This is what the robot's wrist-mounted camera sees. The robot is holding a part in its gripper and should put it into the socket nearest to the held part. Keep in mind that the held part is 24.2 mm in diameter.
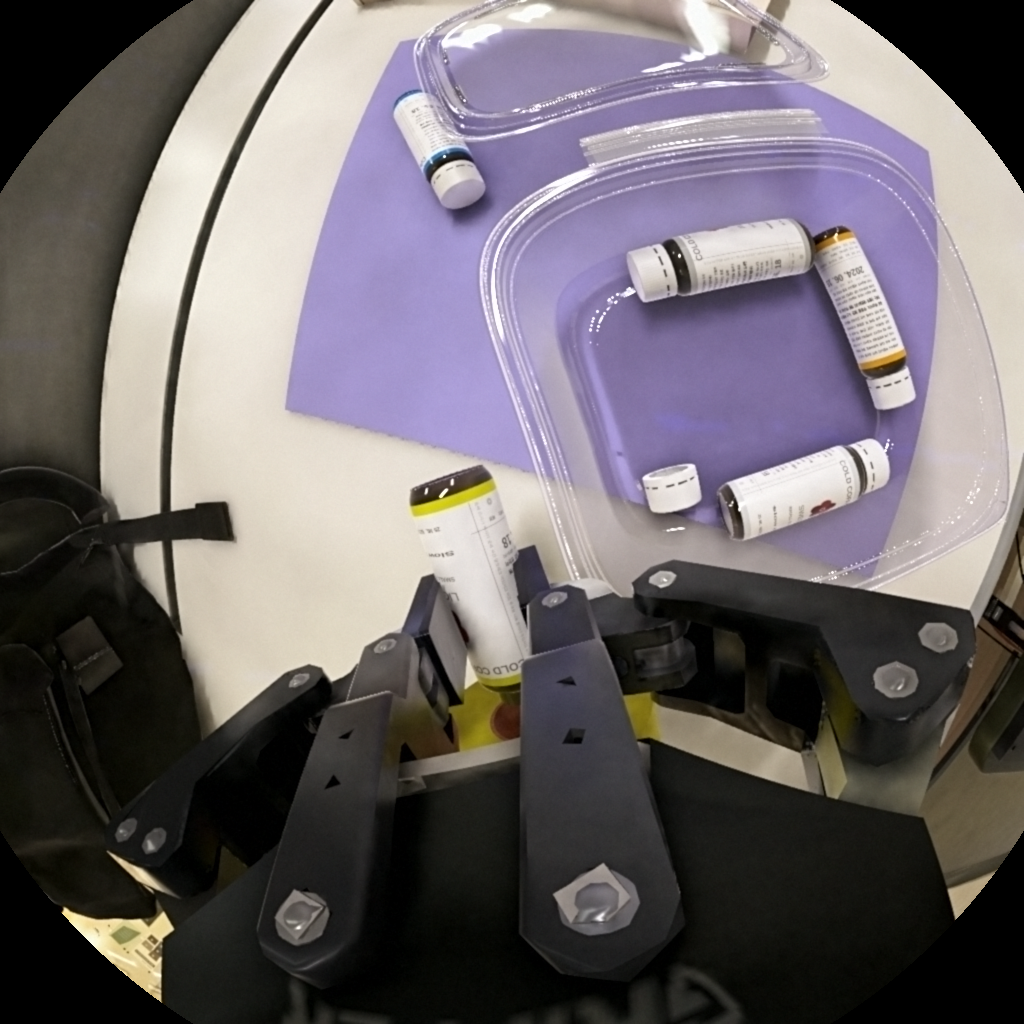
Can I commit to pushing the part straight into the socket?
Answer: Yes. It's lined up and straight, so slide it straight in.
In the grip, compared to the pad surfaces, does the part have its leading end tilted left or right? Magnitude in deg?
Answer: 0°
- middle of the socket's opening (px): (536, 710)
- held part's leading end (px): (523, 689)
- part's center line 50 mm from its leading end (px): (470, 545)
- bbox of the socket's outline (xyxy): [493, 683, 581, 740]
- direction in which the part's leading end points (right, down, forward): [0.30, 0.94, 0.18]
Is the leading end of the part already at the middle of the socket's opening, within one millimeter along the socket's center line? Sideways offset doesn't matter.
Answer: no
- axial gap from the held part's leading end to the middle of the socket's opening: 10 mm
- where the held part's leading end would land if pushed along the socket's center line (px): (531, 712)
